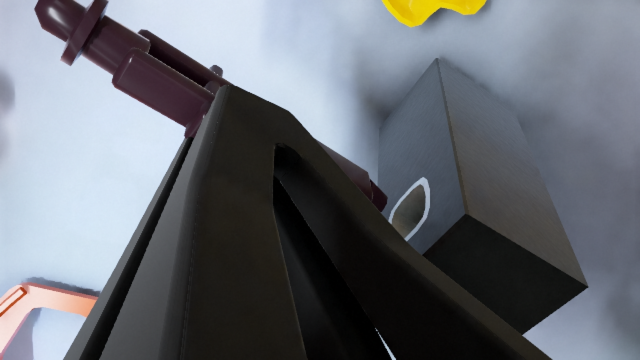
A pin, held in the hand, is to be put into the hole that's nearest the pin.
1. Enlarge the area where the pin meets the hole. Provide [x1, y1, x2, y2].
[320, 170, 470, 320]
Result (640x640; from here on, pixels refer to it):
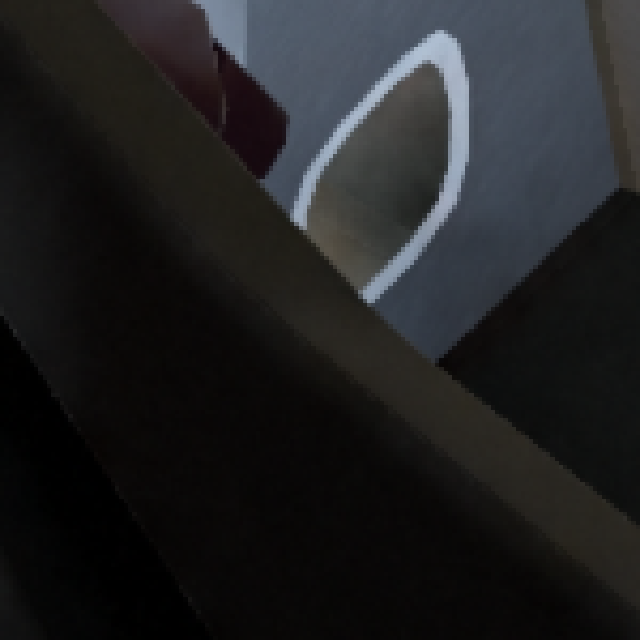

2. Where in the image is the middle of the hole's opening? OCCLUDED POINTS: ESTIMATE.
x=374, y=188

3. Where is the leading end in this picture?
x=246, y=152

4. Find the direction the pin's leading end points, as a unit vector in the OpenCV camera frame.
[0.77, 0.46, 0.44]

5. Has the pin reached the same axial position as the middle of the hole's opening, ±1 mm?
No

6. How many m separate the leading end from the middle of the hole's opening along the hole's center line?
0.0073 m

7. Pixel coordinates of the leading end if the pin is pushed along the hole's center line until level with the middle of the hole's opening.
x=375, y=227

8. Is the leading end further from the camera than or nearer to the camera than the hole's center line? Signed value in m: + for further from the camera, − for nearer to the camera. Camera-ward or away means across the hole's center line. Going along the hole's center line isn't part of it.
-0.0024

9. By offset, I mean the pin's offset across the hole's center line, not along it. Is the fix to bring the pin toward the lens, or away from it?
Away from the lens, 2.4 mm.

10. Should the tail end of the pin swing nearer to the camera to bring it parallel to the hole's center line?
No

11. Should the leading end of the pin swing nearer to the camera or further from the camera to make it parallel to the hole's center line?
Nearer

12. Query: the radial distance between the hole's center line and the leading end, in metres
0.0029

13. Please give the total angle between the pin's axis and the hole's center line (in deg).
14
